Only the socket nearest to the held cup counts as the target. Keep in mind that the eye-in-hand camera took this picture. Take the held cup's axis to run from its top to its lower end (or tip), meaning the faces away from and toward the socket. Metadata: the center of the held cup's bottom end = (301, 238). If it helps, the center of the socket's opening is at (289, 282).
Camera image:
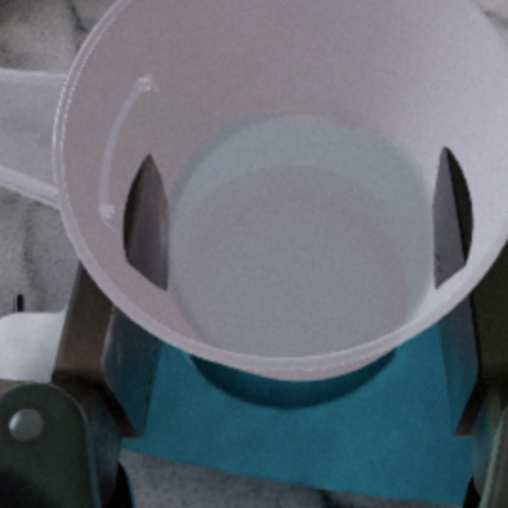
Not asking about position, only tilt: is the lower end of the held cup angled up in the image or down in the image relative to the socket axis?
up
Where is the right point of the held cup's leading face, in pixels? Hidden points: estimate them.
(443, 233)
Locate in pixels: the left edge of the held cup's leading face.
(160, 239)
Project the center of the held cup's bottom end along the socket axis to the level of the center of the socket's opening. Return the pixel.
(304, 284)
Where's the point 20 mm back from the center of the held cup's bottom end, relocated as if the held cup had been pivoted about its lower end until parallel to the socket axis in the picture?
(299, 190)
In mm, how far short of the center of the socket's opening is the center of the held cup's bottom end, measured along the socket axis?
Hard to tell when looking along the axis: probably 17 to 32 mm. A look from the side would help.
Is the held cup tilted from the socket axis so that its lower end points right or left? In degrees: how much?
1 degree right
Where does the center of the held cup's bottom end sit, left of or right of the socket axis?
right
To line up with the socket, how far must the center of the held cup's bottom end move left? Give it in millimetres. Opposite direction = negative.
2.7
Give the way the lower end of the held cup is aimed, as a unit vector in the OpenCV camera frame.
[0.06, 0.42, 0.90]
